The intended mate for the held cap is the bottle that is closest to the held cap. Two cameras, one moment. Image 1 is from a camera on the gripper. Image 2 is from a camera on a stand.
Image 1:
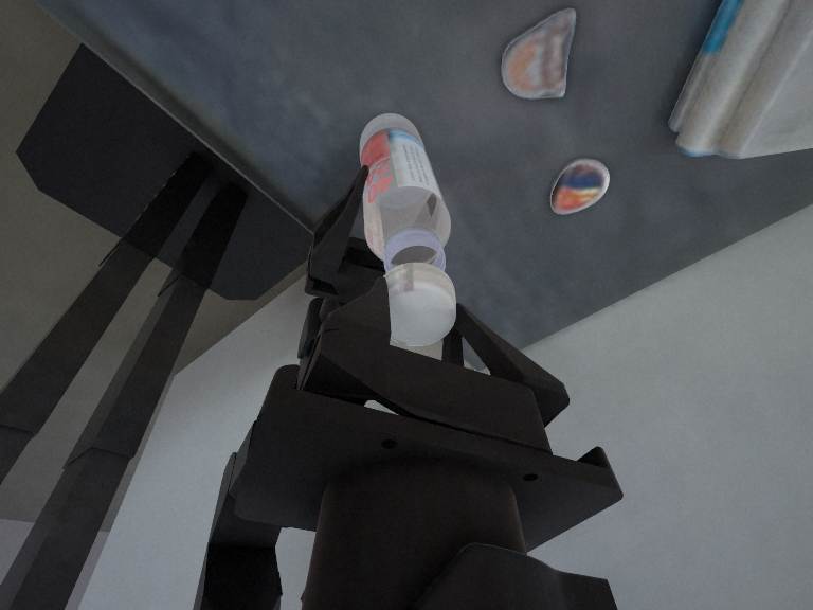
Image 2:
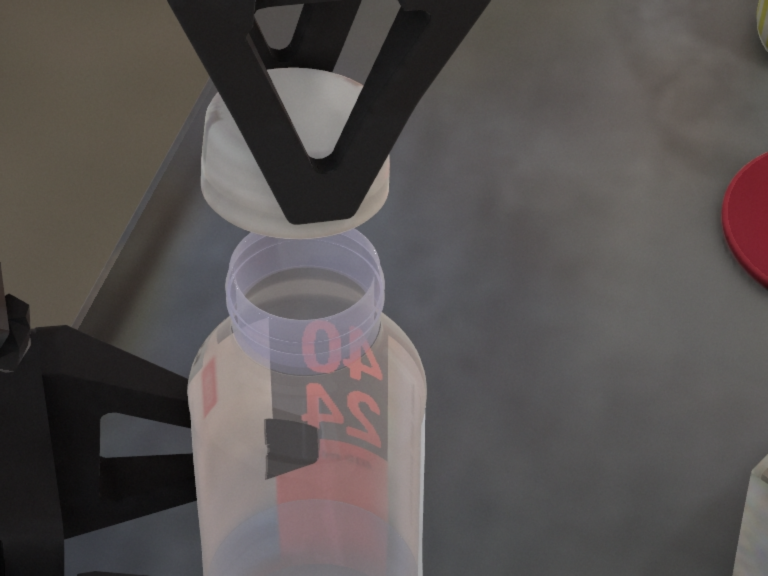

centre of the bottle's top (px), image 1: (416, 268)
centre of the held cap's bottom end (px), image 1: (415, 295)
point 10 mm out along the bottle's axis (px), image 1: (418, 279)
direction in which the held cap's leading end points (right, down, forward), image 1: [0.01, -0.60, 0.80]
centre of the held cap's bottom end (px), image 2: (294, 188)
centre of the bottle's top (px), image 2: (304, 267)
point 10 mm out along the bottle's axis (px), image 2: (303, 236)
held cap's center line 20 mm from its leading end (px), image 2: (297, 111)
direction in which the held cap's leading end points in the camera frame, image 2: [-0.05, 0.81, 0.59]
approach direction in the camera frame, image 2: [-0.01, 0.69, 0.72]
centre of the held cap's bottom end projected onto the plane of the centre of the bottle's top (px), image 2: (297, 258)
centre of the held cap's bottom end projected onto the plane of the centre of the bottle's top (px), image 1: (410, 269)
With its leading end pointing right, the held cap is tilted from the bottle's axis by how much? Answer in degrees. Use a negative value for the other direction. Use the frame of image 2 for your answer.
-3
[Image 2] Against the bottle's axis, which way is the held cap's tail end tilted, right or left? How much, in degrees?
right, 3 degrees
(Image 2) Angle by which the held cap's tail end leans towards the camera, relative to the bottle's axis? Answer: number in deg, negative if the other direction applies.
-10
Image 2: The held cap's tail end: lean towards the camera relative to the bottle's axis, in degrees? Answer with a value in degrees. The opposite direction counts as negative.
-10
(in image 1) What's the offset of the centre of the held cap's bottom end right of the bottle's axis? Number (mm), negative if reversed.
-3.2
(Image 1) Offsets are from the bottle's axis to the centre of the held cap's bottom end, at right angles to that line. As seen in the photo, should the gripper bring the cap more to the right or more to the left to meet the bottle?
It should bring it more to the right.
